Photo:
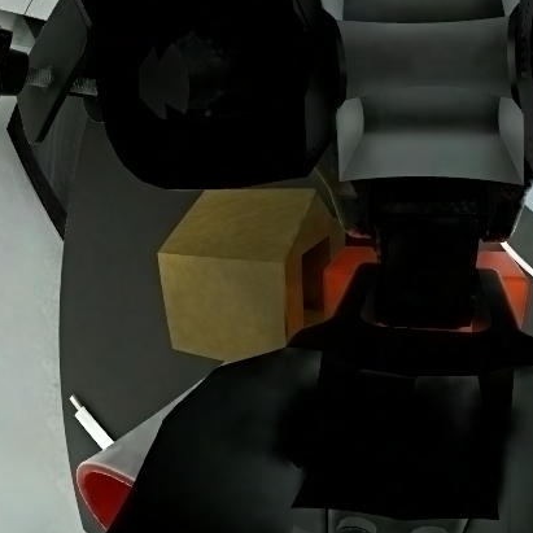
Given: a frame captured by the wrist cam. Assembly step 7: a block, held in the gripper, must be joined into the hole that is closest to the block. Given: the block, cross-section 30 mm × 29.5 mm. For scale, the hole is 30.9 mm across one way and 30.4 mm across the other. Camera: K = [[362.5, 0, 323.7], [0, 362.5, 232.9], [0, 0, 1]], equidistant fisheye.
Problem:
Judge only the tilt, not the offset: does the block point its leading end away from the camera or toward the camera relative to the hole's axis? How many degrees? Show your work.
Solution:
If it were straight, the block would be seen about 76° from end-on
It's seen about 76° from end-on
Its rear end leans 76 - 76 = 0°
Answer: 0 deg
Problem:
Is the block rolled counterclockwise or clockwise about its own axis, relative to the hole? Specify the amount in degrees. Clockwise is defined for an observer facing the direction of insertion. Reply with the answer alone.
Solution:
Counterclockwise, 1 deg
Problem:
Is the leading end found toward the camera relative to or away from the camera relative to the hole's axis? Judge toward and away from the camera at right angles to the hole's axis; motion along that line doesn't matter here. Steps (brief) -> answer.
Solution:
Leading end at (335, 296), hole at (318, 287)
Gap along the axis ≈ 5.1 mm
Pushed straight in, it lands at (321, 295)
Its miss has a component of 3.6 px away from the camera
Scale that way ≈ 0.81 px/mm
Offset = 3.6 / 0.81 = 4.4 mm
Answer: Away
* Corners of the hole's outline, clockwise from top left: (301, 255), (329, 234), (330, 310), (305, 348)
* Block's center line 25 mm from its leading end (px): (407, 301)
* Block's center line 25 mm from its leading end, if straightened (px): (407, 301)
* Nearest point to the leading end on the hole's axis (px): (332, 288)
